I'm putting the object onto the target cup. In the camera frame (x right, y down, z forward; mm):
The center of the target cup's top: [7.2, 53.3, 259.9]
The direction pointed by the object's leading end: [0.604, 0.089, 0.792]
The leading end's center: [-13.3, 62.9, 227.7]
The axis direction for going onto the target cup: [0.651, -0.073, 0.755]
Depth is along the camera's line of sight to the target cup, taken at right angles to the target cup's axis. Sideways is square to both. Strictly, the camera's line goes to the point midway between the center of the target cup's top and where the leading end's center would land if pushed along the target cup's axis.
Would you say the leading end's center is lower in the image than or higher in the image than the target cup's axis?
Lower
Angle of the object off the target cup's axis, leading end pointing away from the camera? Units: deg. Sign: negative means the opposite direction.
6.9
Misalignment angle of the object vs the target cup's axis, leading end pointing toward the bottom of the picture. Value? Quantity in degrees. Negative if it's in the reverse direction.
7.1
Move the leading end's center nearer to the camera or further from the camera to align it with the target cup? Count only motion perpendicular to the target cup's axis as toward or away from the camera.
Further
